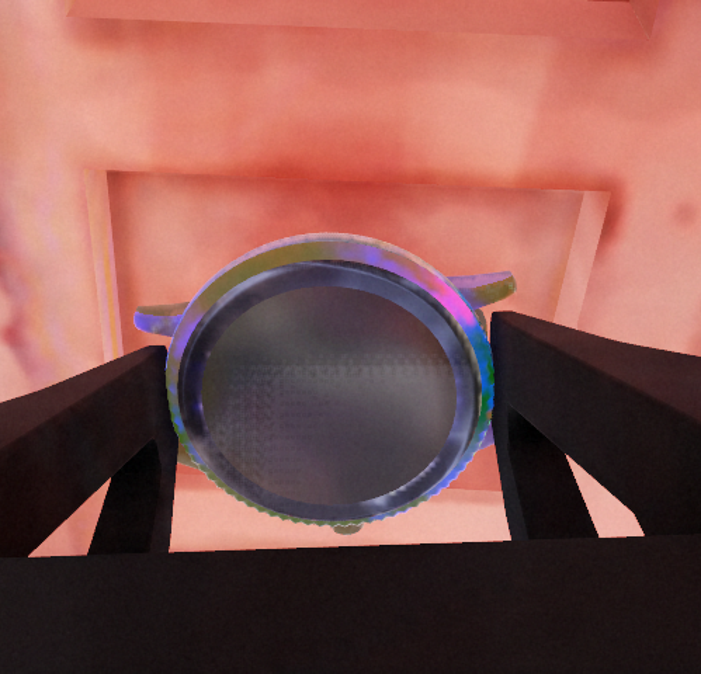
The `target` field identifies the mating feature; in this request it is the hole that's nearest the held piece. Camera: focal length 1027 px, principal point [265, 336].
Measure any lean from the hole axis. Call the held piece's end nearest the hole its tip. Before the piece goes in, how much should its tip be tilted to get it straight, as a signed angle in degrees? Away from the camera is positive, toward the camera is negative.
-11°
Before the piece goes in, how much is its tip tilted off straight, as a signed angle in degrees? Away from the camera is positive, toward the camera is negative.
+11°
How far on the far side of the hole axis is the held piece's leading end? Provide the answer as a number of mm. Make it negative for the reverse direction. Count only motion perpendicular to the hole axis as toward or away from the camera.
-3.5
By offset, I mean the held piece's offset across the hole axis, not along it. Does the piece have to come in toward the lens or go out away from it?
out
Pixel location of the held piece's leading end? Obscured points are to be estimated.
[329, 360]
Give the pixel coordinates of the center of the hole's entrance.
[331, 348]
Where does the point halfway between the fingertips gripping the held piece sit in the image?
[327, 373]
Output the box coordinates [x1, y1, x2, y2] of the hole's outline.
[78, 166, 612, 495]
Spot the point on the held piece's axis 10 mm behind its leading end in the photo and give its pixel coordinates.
[328, 397]
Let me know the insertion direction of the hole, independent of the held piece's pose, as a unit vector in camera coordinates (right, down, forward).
[0.08, -0.62, 0.78]
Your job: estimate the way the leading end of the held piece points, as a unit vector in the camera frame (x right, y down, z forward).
[0.08, -0.46, 0.88]
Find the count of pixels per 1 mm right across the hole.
6.9
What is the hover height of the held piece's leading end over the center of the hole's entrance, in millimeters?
6.9
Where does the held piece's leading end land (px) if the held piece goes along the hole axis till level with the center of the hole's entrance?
[331, 329]
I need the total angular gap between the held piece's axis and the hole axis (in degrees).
11
